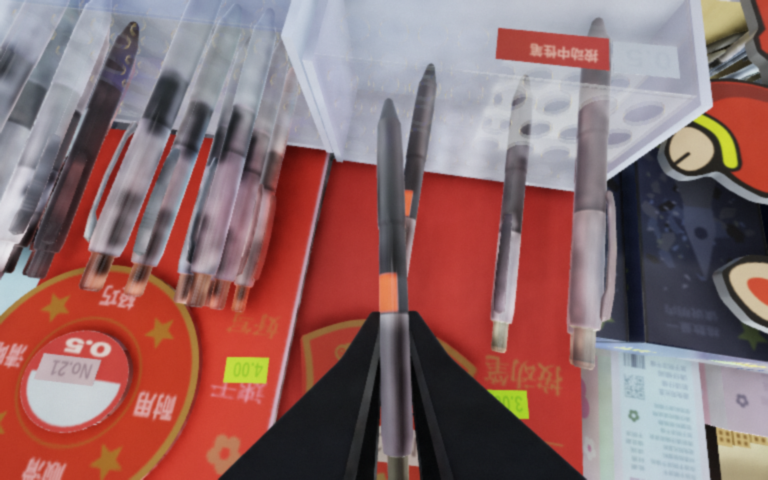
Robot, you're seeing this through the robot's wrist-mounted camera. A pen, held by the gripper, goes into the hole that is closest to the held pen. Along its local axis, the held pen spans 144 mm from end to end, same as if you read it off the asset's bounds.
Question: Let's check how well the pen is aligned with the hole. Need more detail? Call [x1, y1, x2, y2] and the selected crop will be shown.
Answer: [310, 60, 430, 180]
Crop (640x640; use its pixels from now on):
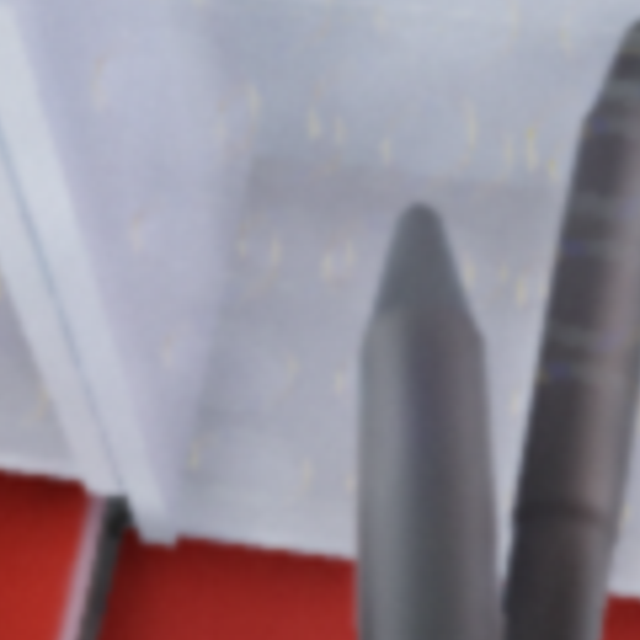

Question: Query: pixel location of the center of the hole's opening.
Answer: (389, 135)

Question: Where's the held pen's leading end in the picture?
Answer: (419, 213)

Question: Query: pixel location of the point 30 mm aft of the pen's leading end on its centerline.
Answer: (427, 540)

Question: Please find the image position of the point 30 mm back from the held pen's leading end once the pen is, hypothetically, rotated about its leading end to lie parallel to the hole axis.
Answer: (356, 541)

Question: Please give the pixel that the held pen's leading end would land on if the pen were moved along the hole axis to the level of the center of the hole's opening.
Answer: (423, 188)

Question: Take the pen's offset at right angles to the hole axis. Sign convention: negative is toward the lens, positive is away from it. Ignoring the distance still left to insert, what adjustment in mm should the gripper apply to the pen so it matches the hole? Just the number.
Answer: -4.8

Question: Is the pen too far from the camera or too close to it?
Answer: Too far from the camera, by 4.8 mm.

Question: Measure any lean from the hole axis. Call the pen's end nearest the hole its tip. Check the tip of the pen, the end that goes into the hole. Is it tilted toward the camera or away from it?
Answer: Away from it

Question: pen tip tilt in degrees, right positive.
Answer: -10

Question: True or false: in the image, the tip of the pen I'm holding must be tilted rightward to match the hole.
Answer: True
